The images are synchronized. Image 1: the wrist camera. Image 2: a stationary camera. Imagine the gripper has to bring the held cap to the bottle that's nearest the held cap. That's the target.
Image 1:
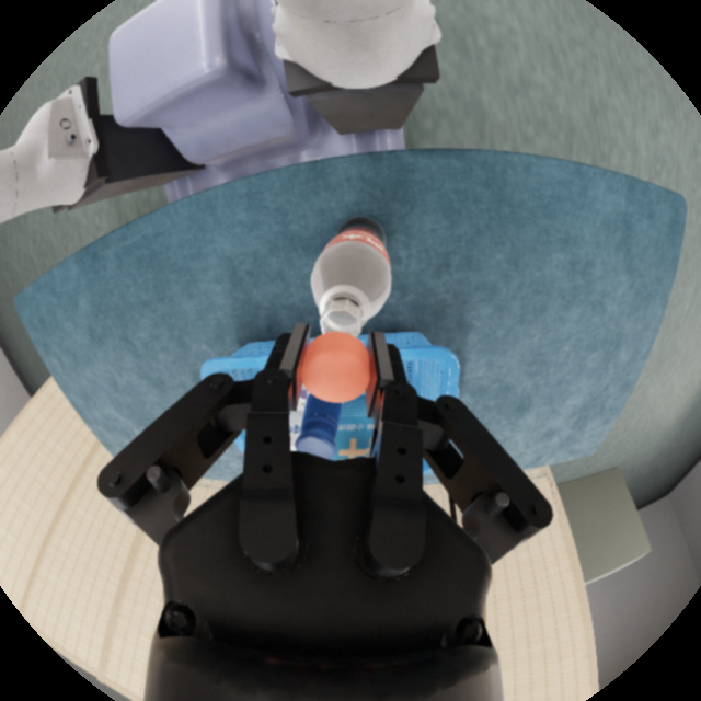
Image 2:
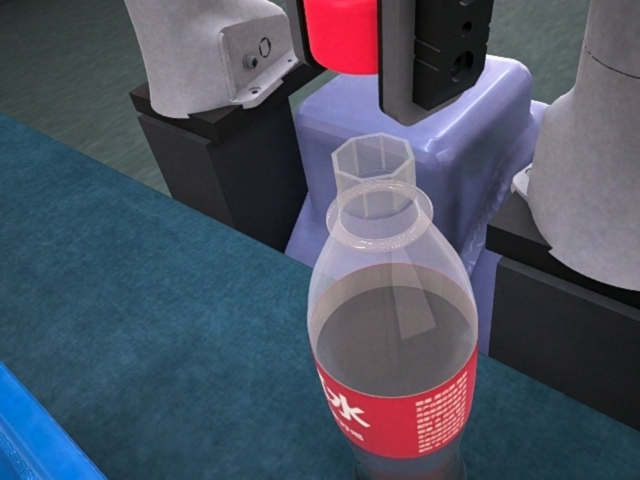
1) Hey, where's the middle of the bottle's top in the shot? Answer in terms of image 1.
(340, 326)

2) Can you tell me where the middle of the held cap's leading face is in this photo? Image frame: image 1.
(337, 356)

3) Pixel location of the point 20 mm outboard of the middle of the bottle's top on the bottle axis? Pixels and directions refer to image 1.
(336, 346)

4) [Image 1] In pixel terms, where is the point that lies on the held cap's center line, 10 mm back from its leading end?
(336, 370)

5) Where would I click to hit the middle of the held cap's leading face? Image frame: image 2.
(371, 46)

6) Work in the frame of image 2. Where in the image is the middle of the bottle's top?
(371, 155)

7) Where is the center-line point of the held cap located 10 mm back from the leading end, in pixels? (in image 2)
(369, 5)

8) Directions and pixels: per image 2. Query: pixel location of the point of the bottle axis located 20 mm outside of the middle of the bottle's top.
(364, 91)

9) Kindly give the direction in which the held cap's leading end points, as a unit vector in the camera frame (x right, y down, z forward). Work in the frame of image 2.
[0.12, 0.69, 0.71]

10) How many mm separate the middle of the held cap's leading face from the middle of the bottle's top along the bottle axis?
31 mm

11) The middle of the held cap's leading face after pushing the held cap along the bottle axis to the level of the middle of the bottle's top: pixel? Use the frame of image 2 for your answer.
(381, 154)

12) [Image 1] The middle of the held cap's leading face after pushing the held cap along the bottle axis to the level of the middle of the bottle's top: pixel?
(343, 323)

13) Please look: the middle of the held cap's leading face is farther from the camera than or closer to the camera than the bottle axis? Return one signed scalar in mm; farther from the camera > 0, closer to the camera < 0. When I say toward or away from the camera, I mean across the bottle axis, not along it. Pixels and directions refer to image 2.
0

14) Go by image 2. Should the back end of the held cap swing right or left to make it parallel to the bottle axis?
left

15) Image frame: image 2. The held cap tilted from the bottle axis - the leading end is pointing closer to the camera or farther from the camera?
farther

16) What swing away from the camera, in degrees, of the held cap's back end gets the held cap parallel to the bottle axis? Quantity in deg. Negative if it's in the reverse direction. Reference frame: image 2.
3
